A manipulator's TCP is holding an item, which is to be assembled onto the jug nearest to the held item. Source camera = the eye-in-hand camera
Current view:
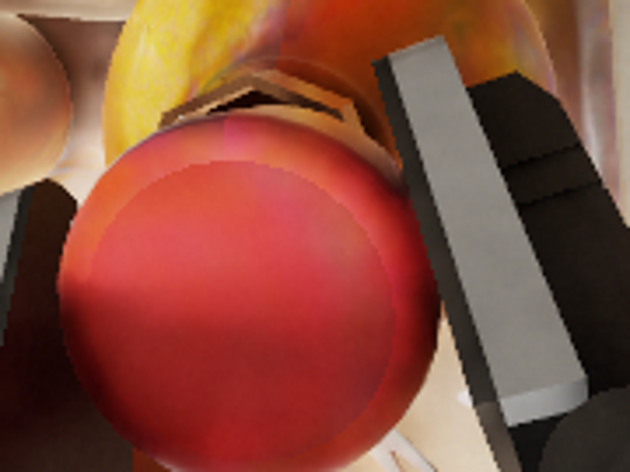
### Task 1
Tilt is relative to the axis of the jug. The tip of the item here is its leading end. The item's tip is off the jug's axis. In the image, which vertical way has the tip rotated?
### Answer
Down
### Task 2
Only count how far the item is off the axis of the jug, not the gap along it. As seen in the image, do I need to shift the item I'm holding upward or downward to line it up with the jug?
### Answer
upward
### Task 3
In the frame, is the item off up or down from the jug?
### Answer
down
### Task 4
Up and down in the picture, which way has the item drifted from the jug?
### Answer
Down
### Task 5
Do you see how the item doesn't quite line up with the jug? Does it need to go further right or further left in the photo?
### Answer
It needs to go further left.
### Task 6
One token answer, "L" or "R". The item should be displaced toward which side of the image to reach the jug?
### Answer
L
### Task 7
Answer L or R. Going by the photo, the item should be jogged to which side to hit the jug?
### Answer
L
